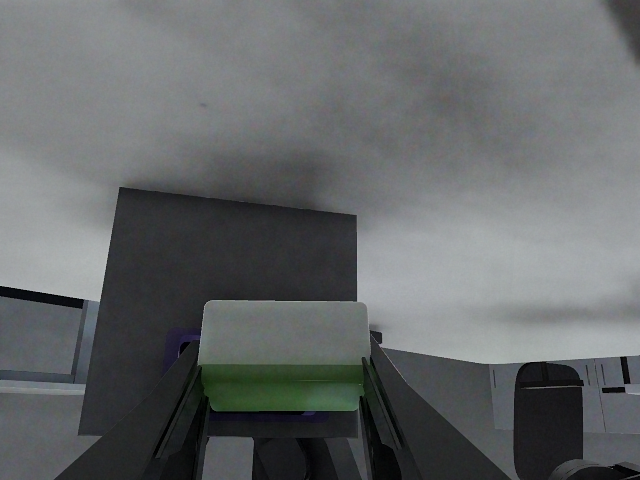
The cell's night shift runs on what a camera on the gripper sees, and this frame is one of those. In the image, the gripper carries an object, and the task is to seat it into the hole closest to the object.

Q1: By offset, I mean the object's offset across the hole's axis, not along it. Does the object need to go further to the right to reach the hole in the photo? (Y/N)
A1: N

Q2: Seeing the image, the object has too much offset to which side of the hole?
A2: The right

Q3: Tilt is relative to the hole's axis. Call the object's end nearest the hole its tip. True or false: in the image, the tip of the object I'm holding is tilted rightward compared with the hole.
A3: True

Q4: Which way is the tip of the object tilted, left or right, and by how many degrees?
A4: Right, 11 degrees

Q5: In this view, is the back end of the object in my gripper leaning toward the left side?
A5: Yes

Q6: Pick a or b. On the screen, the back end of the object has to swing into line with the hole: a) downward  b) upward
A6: a
